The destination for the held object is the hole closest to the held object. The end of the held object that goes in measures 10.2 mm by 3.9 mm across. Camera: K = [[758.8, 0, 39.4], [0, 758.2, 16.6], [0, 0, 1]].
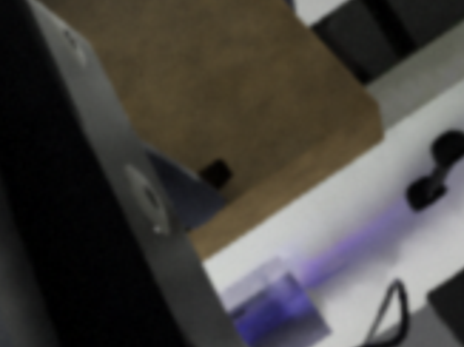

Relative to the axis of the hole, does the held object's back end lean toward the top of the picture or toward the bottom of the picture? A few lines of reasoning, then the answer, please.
Leading end at x=208, y=211
10 mm back along its center line: x=193, y=204
If it were straight, that would be at x=196, y=200
The difference has a component of 3.8 px toward the bottom of the picture
At about 5.12 px/mm, that's 3.8 / 5.12 = 0.7 mm
Its back end leans asin(0.7 / 10) = 4° that way, so its leading end points toward the top of the picture
Answer: Down
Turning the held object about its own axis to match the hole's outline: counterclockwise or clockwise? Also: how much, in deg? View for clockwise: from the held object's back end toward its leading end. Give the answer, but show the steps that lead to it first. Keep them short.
Across its leading end, its midline runs from x=192, y=225 to x=225, y=197
Matched to the hole, that would run from x=191, y=224 to x=226, y=199
So it's rolled about 5° counterclockwise
Answer: Clockwise, 5°
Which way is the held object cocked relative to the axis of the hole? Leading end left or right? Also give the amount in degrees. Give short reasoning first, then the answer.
Leading end at x=208, y=211
10 mm back along its center line: x=193, y=204
If it were straight, that would be at x=196, y=200
The difference has a component of 3.8 px left
At about 5.06 px/mm, that's 3.8 / 5.06 = 0.8 mm
Its back end leans asin(0.8 / 10) = 5° that way, so its leading end points right
Answer: Right, 5°
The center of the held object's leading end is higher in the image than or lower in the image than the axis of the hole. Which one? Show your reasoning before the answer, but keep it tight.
Leading end at x=208, y=211, hole at x=205, y=183
Gap along the axis ≈ 0.4 mm
Pushed straight in, it lands at x=209, y=212
Its miss has a component of 29.2 px toward the bottom of the picture
Scale that way ≈ 4.79 px/mm
Offset = 29.2 / 4.79 = 6.1 mm
Answer: Lower
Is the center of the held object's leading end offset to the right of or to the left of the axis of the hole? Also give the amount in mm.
Right, 0.2 mm
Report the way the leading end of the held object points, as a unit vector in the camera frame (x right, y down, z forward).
[0.48, 0.34, 0.81]
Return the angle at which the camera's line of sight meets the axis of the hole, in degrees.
19°
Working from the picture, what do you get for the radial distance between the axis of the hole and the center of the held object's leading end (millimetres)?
6.1 mm
